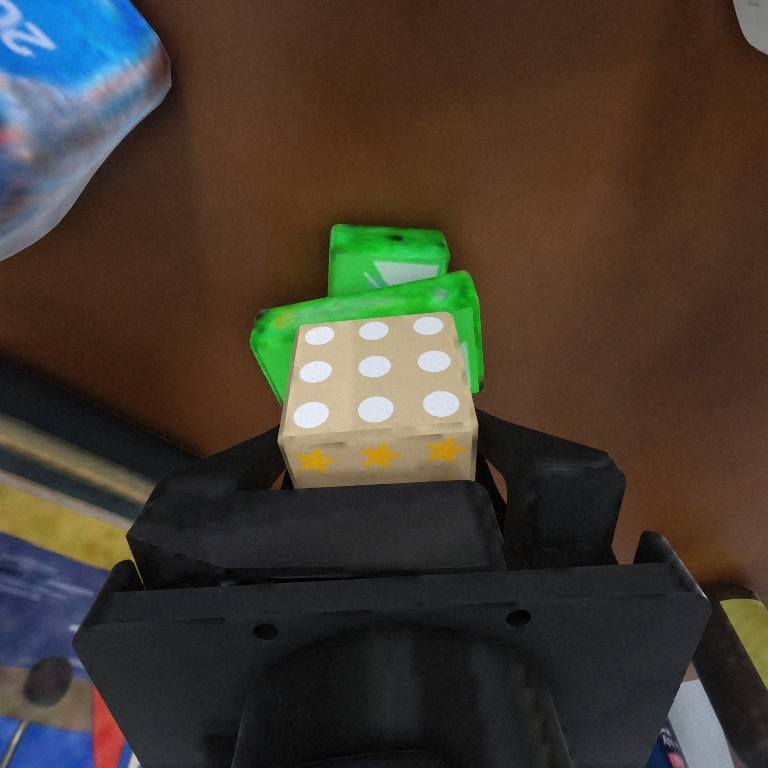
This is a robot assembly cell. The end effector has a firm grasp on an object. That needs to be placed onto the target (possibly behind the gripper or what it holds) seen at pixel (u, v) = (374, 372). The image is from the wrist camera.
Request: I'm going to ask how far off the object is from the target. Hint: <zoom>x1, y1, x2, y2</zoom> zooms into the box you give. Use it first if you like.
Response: <zoom>150, 210, 520, 580</zoom>
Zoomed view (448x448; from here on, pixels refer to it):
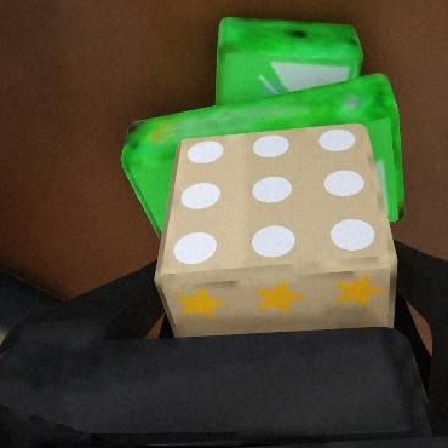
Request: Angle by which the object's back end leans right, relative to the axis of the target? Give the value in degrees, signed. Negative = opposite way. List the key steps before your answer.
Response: Leading end at (279, 197)
30 mm back along its center line: (282, 270)
If it were straight, that would be at (284, 270)
The difference has a component of 1.7 px left
At about 3.65 px/mm, that's 1.7 / 3.65 = 0.5 mm
Its back end leans asin(0.5 / 30) = 1° that way, so its leading end points right
=> -1
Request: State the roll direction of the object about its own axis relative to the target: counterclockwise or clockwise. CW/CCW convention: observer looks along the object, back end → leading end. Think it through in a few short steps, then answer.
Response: Across its leading end, its midline runs from (195, 205) to (364, 190)
Matched to the target, that would run from (197, 211) to (363, 183)
So it's rolled about 6° clockwise
=> Clockwise
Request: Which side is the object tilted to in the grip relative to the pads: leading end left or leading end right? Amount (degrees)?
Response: 0 deg
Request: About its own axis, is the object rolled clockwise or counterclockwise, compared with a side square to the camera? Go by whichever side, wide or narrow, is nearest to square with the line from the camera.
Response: Counterclockwise
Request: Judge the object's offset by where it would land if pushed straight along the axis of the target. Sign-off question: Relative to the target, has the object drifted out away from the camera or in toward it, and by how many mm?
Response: In toward the camera, 3.7 mm
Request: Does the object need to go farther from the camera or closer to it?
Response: Farther from the camera, by 3.7 mm.
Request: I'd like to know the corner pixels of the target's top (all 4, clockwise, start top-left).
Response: (121, 164), (396, 112), (405, 225), (171, 265)
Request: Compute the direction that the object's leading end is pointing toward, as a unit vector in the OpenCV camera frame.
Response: [-0.03, -0.68, 0.73]
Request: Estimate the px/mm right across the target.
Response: 3.1
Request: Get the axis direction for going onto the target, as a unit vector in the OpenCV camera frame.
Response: [-0.05, -0.68, 0.73]
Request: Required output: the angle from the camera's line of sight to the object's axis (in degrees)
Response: 42 deg
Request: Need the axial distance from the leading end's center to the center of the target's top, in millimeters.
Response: 4.9 mm
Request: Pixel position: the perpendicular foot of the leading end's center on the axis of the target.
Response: (272, 206)
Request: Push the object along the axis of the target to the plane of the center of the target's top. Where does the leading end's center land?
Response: (278, 187)
